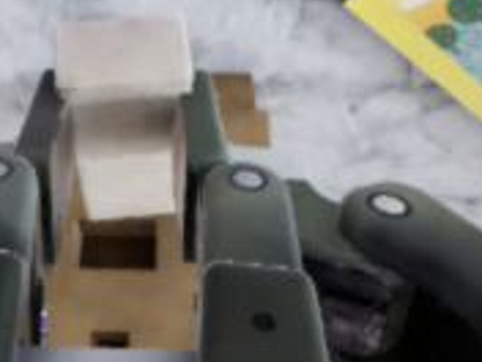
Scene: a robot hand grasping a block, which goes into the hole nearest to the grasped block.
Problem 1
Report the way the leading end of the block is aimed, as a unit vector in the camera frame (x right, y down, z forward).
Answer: [0.03, 0.49, 0.87]
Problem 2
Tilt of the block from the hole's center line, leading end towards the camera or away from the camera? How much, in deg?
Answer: towards, 0.1 degrees
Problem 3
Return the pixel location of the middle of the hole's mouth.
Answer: (114, 243)
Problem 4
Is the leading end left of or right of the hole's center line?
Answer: right
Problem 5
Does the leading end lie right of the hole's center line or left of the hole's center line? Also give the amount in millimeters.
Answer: right, 8 mm
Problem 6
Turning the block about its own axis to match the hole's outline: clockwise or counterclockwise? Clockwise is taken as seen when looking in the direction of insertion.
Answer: clockwise
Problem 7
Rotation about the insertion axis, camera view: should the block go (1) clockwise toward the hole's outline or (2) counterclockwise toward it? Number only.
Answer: 1
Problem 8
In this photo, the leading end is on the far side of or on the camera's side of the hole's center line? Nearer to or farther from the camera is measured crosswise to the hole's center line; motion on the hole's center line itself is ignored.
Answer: far side
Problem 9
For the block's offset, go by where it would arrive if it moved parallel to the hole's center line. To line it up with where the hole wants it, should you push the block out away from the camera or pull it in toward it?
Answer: Pull in
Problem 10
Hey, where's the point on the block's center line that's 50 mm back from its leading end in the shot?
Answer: (125, 111)
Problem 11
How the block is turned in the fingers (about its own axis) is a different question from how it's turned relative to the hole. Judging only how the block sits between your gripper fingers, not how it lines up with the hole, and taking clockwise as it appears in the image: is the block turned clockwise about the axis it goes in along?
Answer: No
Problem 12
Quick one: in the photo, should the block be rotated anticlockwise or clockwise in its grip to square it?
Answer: It should be rotated clockwise in its grip.
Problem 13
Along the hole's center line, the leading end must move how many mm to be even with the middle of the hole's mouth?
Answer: Hard to tell from this far: roughly 16 to 37 mm. A closer look would settle it.
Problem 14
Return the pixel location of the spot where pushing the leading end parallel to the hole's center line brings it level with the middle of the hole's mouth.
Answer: (134, 216)
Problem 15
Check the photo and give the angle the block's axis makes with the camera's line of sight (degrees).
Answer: 20.4 degrees
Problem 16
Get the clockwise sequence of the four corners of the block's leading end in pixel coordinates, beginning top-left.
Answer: (85, 173), (170, 164), (177, 212), (88, 221)
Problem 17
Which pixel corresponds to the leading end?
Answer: (130, 192)
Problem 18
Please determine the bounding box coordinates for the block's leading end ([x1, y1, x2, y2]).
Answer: [85, 164, 177, 221]
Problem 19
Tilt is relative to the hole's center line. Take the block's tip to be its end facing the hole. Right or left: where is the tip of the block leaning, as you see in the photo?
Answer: left
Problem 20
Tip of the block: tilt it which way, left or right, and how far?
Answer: 1.8° to the right
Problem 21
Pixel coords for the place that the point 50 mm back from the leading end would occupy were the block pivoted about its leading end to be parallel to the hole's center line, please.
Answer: (118, 113)
